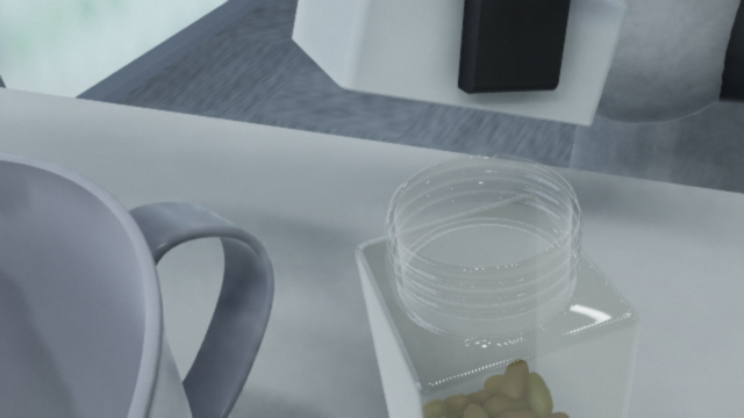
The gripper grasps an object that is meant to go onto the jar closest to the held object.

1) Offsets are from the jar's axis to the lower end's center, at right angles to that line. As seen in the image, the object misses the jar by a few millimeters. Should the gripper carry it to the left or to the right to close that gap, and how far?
To the right, 10.0 mm
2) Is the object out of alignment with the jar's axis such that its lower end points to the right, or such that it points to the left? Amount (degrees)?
Left, 18 degrees
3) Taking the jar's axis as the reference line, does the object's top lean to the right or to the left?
Right
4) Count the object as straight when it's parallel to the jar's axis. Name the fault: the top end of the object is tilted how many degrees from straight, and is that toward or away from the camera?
19 degrees away from the camera
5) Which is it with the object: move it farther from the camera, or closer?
Move it closer to the camera, 16.6 mm.
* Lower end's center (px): [428, 78]
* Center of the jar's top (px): [480, 205]
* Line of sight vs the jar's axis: 52 degrees
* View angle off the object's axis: 82 degrees
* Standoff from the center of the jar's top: 26.5 mm
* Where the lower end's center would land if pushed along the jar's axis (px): [437, 170]
